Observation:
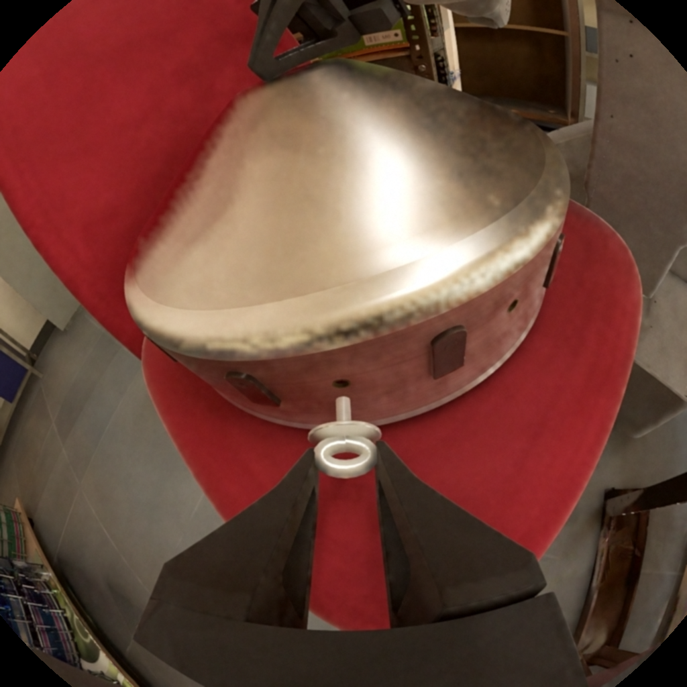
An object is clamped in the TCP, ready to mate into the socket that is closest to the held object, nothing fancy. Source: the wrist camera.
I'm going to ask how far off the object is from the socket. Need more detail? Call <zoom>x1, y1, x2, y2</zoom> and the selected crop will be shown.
<zoom>290, 360, 410, 480</zoom>
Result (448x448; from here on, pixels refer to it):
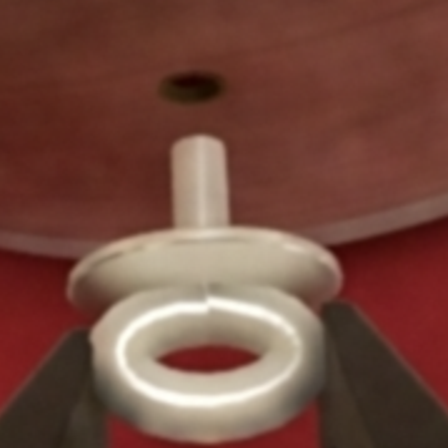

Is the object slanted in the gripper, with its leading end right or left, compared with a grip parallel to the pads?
left

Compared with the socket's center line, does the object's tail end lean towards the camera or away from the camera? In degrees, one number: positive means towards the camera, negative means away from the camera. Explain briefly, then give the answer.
Leading end at (197, 149)
30 mm back along its center line: (211, 424)
If it were straight, that would be at (215, 430)
The difference has a component of 4.6 px towards the camera
At about 1.57 px/mm, that's 4.6 / 1.57 = 2.9 mm
Its tail end leans asin(2.9 / 30) = 6° that way, so its leading end points away from the camera
=> +6

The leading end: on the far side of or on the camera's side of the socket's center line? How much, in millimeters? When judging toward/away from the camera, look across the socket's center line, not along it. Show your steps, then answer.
Leading end at (197, 149), socket at (192, 90)
Gap along the axis ≈ 8.4 mm
Pushed straight in, it lands at (193, 78)
Its miss has a component of 11.5 px towards the camera
Scale that way ≈ 3.99 px/mm
Offset = 11.5 / 3.99 = 2.9 mm
=> camera's side, 2.9 mm

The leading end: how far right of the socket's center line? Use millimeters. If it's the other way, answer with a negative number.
+0.2

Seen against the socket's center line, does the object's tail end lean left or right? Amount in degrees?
left, 1 degree

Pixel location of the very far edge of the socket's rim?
(192, 102)

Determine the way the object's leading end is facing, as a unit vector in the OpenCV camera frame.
[-0.04, -0.77, 0.63]
